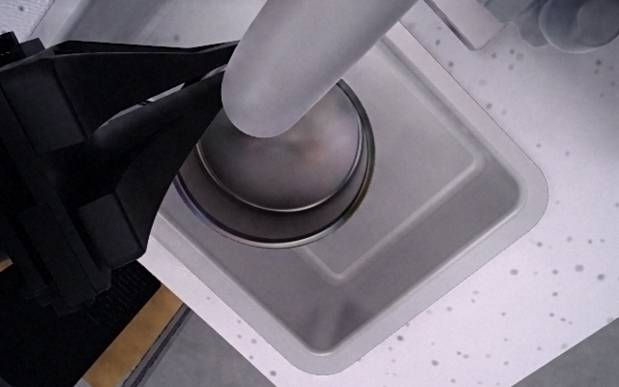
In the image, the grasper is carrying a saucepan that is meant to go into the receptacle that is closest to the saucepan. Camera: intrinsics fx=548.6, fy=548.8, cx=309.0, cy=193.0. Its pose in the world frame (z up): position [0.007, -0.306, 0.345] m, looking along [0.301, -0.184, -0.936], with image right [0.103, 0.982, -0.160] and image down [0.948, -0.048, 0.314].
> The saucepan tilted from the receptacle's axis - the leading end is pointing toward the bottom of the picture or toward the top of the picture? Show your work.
Leading end at x=277, y=136
20 mm back along its center line: x=271, y=149
If it were straight, that would be at x=268, y=145
The difference has a component of 4.0 px toward the bottom of the picture
At about 2.08 px/mm, that's 4.0 / 2.08 = 1.9 mm
Its tail end leans asin(1.9 / 20) = 5° that way, so its leading end points toward the top of the picture
=> Up
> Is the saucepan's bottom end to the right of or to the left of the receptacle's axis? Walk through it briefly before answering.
Leading end at x=277, y=136, receptacle at x=267, y=139
Gap along the axis ≈ 17.7 mm
Pushed straight in, it lands at x=284, y=128
Its miss has a component of 17.2 px right
Scale that way ≈ 1.83 px/mm
Offset = 17.2 / 1.83 = 9.4 mm
=> Right
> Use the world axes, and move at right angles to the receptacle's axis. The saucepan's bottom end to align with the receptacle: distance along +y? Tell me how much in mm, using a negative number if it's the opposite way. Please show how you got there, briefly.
Move right ≈ -9.4 mm, along [0.10, 0.99, 0.00]
Move toward the bottom of the picture ≈ 6.0 mm, along [0.99, -0.10, 0.00]
y: -9.4 × 0.99 + 6.0 × -0.1 = -9.9 mm
=> -9.9
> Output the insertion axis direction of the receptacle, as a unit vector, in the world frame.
[0.00, 0.00, -1.00]
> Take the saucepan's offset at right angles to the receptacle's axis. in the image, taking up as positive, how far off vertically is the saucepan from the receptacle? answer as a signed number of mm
+6.0 mm
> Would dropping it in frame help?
Yes
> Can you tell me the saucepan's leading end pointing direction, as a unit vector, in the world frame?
[-0.10, -0.06, -0.99]
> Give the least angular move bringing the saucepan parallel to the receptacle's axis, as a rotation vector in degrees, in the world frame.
[3, -6, 0]
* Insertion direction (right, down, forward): [0.16, -0.31, 0.94]
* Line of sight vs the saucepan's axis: 20°
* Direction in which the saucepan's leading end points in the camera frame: [0.09, -0.41, 0.91]
